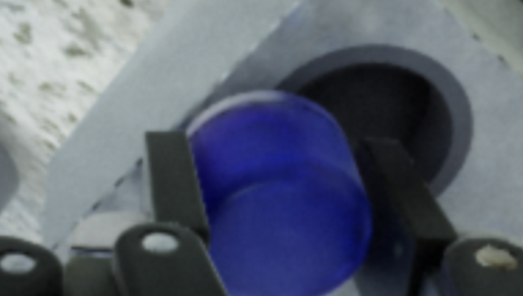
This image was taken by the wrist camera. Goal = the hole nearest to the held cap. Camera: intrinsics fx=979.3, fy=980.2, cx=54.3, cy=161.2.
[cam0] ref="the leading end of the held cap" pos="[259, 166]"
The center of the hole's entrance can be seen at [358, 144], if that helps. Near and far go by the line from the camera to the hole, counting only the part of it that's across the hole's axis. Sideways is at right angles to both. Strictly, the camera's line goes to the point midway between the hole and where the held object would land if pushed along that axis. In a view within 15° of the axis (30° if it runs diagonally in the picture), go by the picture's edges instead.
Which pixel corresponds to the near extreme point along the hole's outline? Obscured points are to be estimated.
[334, 69]

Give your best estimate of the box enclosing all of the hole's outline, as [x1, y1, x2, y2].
[265, 63, 453, 218]

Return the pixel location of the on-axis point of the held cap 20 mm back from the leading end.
[276, 233]

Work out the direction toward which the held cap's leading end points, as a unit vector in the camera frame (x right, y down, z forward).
[0.05, -0.52, 0.85]

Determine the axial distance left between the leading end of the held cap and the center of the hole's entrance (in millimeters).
1.8 mm

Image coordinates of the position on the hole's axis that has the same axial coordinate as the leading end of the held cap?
[360, 150]

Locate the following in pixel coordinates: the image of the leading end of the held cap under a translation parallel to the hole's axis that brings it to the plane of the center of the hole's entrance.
[258, 161]

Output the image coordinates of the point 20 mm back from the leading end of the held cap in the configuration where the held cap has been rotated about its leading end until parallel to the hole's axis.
[277, 235]

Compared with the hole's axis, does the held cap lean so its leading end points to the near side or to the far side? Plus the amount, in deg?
far side, 1°

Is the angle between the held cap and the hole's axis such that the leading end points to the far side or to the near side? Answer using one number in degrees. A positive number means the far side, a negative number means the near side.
1

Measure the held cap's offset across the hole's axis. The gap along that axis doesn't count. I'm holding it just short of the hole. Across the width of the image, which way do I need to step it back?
To the right.

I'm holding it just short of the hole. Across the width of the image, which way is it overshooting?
To the left.
